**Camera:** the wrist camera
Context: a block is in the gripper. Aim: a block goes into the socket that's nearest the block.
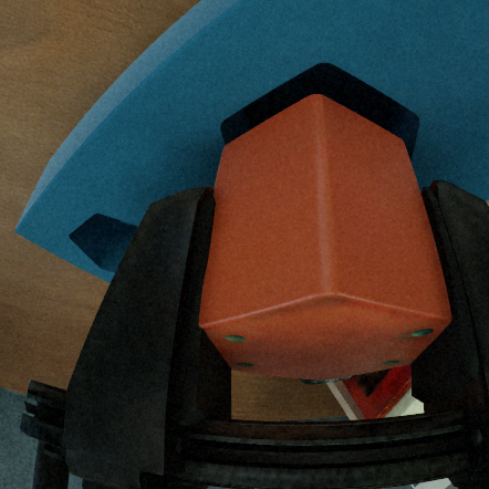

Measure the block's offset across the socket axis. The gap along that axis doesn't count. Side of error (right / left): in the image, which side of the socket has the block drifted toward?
Left

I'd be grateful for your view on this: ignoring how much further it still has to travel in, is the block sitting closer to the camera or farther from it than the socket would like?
farther

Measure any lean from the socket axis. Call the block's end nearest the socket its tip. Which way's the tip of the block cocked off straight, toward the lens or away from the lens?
Away

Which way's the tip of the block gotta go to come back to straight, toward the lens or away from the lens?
Toward
